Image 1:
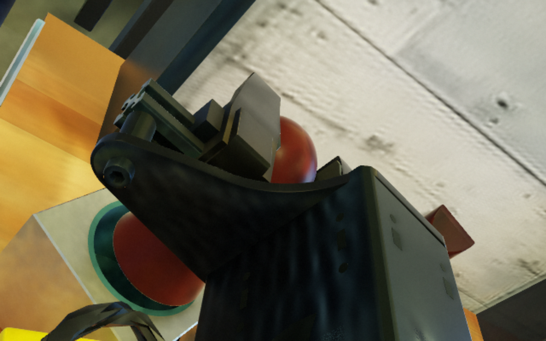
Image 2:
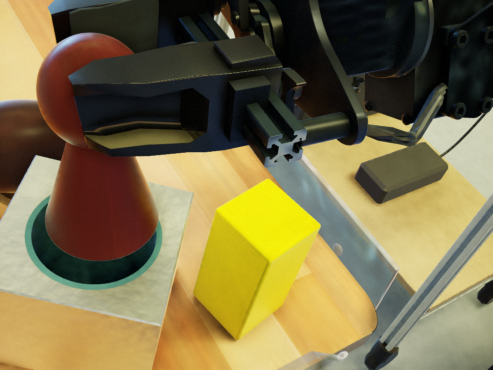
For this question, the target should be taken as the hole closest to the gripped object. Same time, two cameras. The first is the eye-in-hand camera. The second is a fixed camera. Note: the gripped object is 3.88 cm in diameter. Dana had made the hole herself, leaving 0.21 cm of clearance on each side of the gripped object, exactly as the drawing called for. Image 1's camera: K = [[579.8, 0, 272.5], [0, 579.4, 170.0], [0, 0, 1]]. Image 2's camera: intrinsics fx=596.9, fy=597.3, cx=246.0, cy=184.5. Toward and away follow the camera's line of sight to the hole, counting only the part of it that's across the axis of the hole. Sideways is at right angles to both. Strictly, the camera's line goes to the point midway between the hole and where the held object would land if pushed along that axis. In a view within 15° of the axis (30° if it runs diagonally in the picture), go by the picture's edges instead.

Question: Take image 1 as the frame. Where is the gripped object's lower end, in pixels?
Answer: (159, 257)
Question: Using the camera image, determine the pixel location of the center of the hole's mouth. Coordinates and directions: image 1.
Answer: (148, 254)
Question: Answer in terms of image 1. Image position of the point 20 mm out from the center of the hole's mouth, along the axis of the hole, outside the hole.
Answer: (179, 227)
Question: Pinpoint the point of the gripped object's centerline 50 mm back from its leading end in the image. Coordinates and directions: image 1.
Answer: (253, 176)
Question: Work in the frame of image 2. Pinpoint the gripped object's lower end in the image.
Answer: (103, 217)
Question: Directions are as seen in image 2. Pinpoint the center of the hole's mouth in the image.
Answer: (95, 232)
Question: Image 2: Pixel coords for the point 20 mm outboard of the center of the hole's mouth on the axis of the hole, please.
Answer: (97, 195)
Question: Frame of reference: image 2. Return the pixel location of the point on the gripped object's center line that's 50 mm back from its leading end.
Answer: (94, 107)
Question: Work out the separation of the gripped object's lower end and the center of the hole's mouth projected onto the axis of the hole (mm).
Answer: 5.2 mm
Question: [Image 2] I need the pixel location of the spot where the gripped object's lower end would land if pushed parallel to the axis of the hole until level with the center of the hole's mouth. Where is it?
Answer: (102, 226)
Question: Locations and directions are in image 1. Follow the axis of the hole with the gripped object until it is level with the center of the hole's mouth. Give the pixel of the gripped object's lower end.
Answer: (151, 264)
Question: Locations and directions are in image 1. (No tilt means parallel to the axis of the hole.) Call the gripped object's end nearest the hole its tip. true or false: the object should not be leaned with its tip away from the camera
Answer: false
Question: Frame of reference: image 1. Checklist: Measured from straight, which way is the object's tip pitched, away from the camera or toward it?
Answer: The tip is pitched 5° toward the camera.
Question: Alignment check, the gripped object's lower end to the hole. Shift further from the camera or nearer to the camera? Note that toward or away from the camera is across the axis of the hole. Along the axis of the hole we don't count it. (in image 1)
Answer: Further
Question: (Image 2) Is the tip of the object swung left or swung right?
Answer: It's swung right.
